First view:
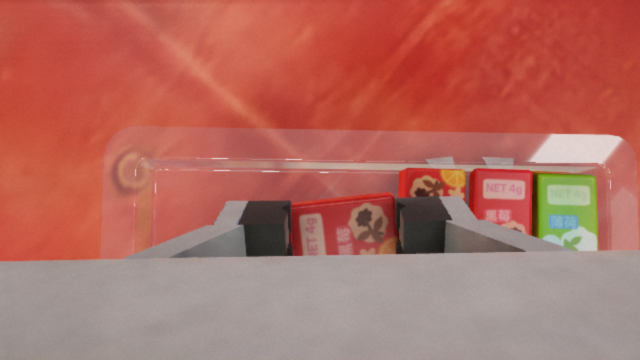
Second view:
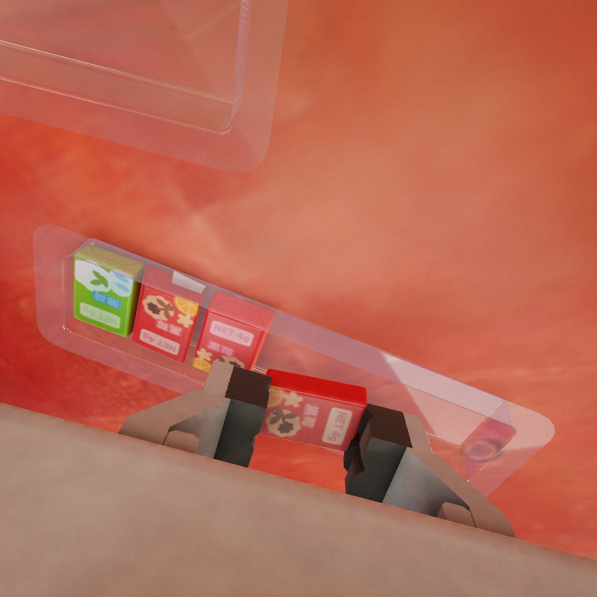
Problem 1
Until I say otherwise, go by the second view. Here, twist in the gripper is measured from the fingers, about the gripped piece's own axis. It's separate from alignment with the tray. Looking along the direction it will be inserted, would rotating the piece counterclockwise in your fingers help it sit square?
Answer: No
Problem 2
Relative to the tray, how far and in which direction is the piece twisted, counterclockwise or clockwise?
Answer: It's twisted 7.5° counterclockwise.
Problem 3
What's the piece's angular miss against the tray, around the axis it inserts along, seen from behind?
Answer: 7.5 degrees counterclockwise
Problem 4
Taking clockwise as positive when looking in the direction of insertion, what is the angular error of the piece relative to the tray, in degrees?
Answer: -7.5°
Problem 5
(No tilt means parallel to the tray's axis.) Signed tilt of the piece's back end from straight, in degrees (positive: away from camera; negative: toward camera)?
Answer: -10.5°
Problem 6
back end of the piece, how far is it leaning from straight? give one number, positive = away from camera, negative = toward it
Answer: -10.5°
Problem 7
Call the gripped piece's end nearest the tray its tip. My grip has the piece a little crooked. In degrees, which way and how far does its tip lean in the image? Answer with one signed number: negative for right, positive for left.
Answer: 6.2°
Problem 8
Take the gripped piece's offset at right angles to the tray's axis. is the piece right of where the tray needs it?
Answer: yes
